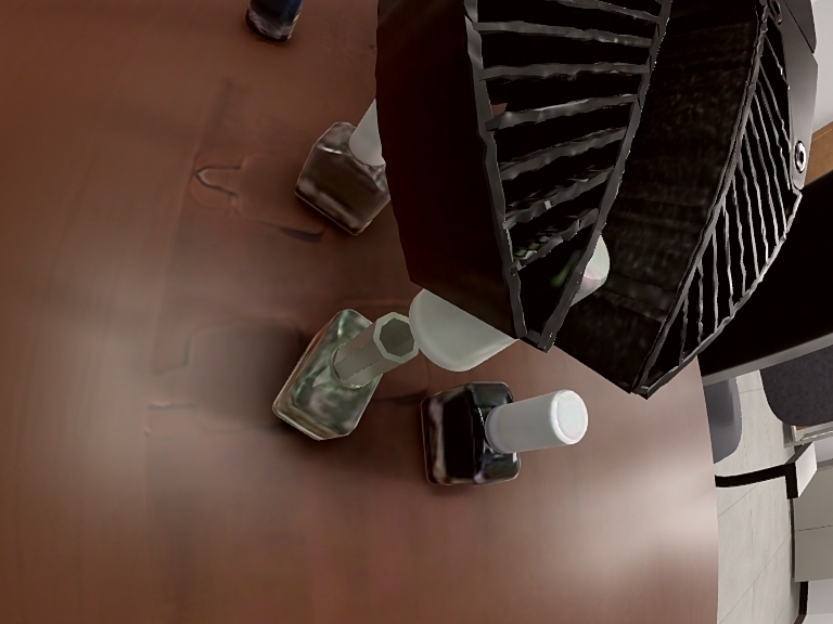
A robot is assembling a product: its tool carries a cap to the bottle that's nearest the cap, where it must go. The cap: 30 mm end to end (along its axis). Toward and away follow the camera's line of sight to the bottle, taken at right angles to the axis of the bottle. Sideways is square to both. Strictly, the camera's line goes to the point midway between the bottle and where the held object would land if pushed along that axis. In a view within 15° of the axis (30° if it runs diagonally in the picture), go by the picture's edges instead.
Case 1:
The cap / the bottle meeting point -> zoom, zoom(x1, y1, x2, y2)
zoom(360, 240, 560, 440)
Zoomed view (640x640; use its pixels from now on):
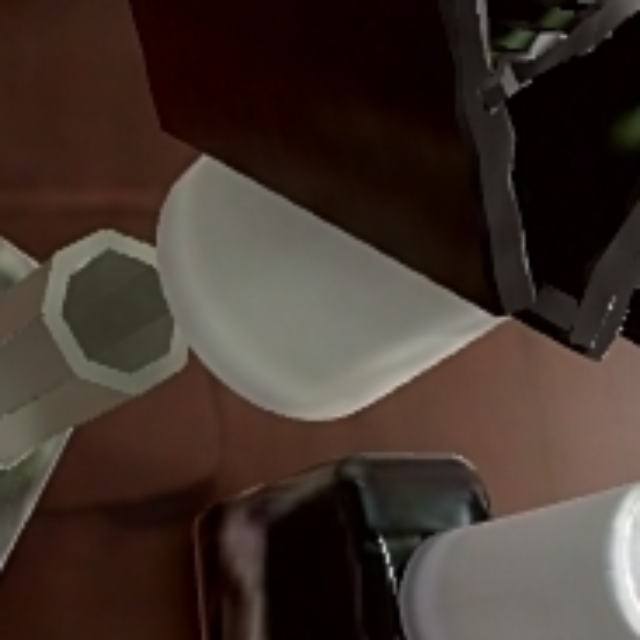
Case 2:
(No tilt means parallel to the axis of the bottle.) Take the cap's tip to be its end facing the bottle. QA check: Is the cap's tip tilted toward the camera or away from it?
The tip is tilted 4.4° toward the camera.
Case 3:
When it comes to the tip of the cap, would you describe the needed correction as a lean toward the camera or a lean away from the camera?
Away
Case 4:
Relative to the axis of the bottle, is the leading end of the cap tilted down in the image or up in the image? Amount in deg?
Down, 5.7°
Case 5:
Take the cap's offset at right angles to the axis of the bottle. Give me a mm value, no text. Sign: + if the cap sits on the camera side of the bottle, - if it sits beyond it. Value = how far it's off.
4.4
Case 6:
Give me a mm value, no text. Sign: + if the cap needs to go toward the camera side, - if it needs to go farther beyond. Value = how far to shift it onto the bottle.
-4.4
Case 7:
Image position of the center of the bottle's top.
[120, 311]
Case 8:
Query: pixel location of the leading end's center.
[286, 280]
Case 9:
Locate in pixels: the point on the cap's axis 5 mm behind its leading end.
[338, 240]
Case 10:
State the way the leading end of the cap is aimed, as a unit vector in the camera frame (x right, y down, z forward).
[-0.49, 0.44, 0.75]
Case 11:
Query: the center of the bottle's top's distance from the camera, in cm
9.7 cm
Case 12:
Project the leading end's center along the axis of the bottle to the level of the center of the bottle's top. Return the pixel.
[99, 382]
